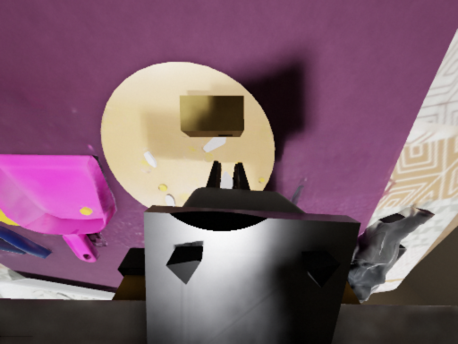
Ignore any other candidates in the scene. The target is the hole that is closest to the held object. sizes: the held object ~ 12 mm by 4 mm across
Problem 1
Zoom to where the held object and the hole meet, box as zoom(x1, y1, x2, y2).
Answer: zoom(170, 120, 270, 220)
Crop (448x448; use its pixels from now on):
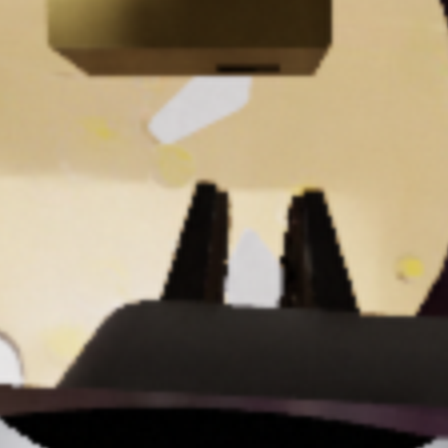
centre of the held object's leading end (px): [249, 228]
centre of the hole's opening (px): [248, 68]
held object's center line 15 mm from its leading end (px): [252, 299]
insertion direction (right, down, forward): [-0.01, -1.00, -0.06]
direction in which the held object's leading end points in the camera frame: [-0.04, -1.00, -0.09]
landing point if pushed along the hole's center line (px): [247, 59]
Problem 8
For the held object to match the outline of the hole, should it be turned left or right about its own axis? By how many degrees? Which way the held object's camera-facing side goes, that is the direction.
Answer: Hard to tell from this view: somewhere between 37.0 deg left and 4.0 deg left. A closer look or another angle would help.
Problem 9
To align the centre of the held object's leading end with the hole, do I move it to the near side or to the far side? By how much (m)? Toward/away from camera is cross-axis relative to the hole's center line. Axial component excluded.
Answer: Can't tell exactly from this view: probably between 0.002 m to the far side and 0.020 m to the far side. A closer look or another angle would help.
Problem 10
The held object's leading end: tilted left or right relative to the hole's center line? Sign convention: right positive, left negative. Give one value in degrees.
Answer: -1.8
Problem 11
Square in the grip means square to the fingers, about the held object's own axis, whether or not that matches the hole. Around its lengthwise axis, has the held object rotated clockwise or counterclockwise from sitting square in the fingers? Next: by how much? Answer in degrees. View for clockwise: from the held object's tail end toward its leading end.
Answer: Hard to tell from this view: probably between 19.0 deg clockwise and 14.0 deg counterclockwise. A closer look or another angle would help.
